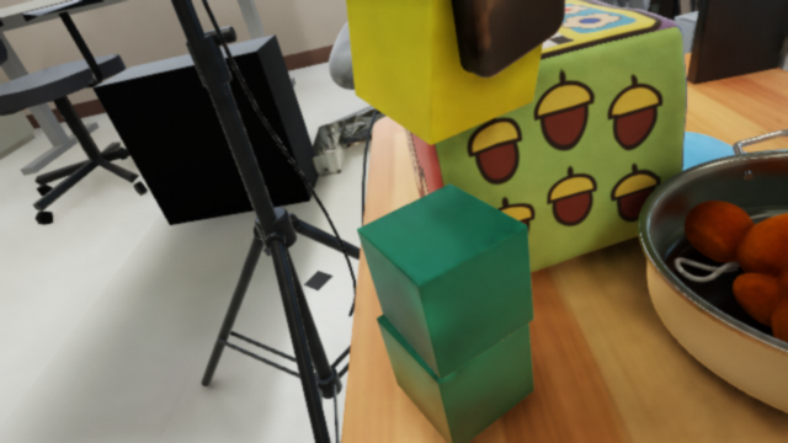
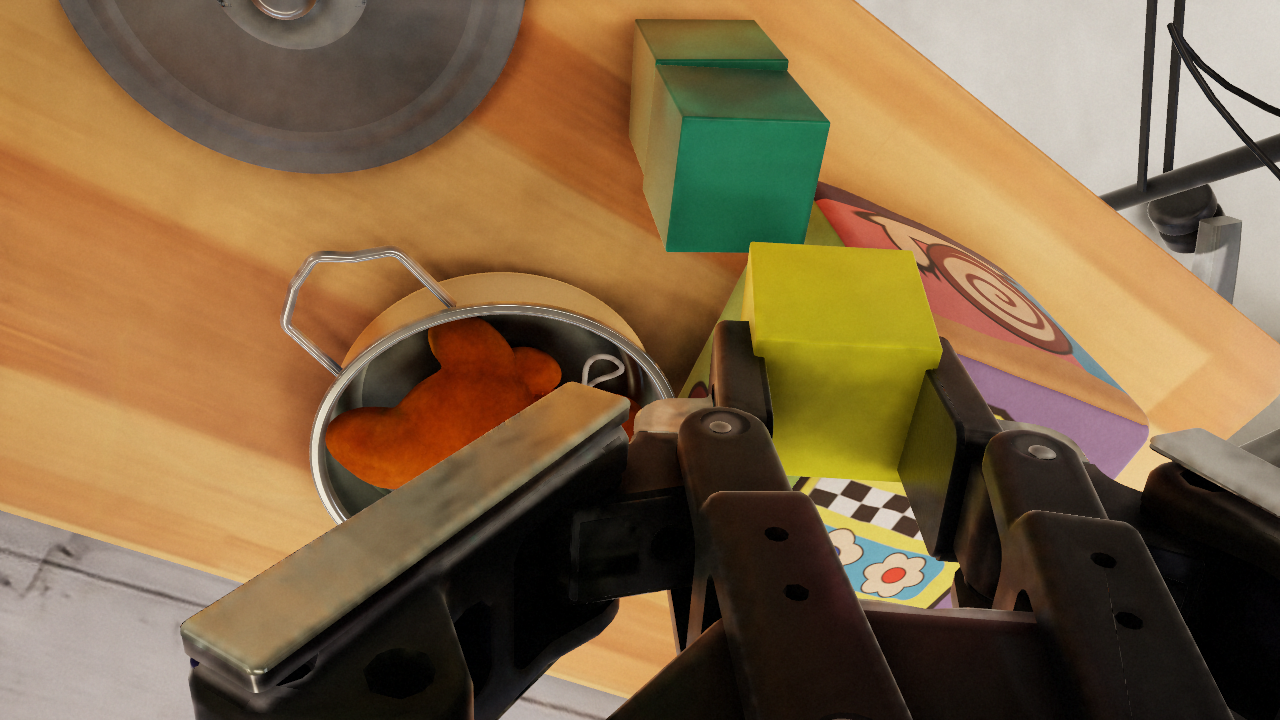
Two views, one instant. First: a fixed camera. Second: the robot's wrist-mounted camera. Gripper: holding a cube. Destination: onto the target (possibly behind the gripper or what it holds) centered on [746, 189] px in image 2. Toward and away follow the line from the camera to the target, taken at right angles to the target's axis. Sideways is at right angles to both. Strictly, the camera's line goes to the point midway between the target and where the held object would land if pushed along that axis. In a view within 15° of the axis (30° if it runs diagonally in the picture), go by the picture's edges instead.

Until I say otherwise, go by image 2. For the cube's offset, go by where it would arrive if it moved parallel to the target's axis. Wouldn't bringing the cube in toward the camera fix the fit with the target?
Yes

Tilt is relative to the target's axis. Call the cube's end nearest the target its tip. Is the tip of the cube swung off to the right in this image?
Yes.

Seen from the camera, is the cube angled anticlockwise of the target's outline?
Yes

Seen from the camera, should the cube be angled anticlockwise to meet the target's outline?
No

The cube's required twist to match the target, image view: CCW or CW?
CW
